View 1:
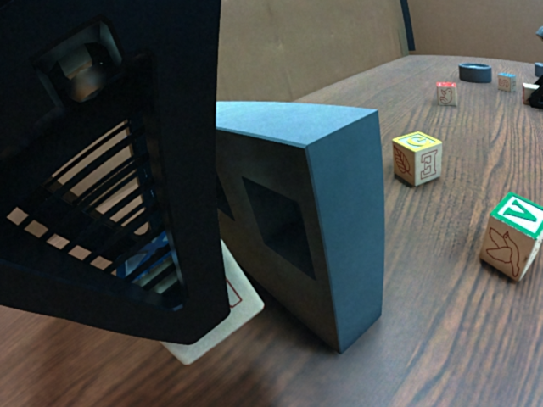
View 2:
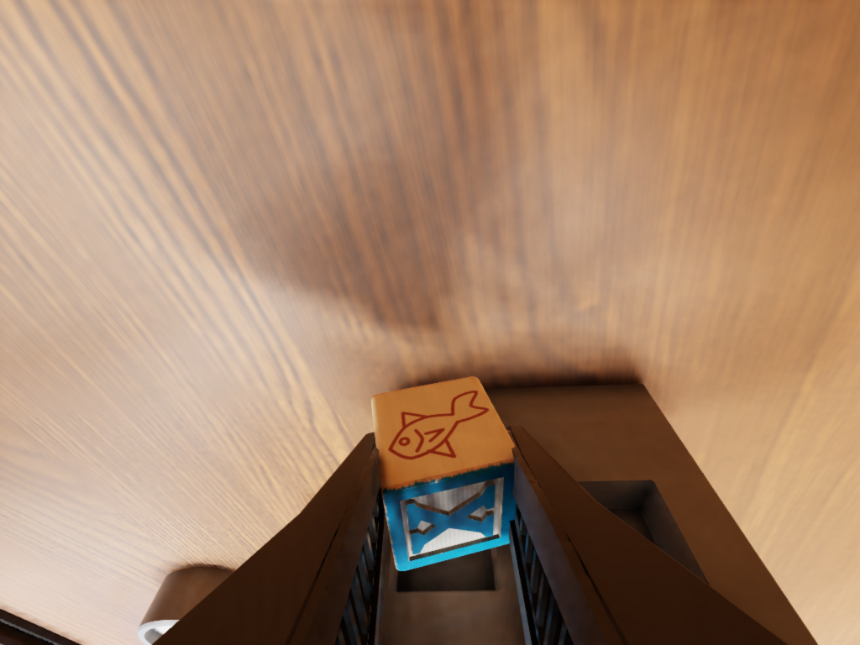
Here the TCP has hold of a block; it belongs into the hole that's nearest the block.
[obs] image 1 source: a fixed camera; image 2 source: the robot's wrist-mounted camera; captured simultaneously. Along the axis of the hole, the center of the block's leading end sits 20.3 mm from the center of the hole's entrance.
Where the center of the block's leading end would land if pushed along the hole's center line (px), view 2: [445, 539]
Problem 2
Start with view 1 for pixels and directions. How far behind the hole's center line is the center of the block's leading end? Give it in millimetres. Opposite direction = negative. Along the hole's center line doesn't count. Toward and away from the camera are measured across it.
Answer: -0.8
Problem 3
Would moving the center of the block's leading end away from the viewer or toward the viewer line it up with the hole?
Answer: Away
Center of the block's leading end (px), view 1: [223, 254]
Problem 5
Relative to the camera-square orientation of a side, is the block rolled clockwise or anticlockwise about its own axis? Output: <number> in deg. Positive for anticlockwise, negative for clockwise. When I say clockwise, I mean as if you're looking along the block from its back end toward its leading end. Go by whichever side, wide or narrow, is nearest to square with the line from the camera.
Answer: -25
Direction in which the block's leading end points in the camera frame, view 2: [0.06, 0.87, 0.49]
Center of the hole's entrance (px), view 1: [277, 227]
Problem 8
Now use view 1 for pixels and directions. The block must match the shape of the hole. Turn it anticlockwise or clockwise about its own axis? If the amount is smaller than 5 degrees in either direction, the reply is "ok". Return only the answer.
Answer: Clockwise
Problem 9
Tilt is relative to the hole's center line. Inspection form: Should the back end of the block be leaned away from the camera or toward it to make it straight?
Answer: The back end should be leaned 3° toward the camera.
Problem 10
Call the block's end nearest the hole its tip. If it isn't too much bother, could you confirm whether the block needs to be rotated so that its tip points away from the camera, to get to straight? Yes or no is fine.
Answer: Yes
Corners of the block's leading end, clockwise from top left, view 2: [383, 470], [477, 449], [516, 543], [397, 574]
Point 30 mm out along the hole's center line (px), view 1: [200, 277]
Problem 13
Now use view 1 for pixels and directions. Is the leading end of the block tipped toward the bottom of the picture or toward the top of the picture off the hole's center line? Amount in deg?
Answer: 4 degrees up
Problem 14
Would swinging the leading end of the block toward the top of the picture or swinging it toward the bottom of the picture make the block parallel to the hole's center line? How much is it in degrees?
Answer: 4 degrees down
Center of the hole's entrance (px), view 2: [443, 532]
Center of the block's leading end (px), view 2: [443, 502]
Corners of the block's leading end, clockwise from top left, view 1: [187, 207], [213, 224], [267, 307], [229, 273]
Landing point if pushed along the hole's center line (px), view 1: [275, 221]
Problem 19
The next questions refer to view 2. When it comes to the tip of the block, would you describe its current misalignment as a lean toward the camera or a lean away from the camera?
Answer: Toward
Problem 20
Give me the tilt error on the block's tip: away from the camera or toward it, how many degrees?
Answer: Toward the camera, 5°
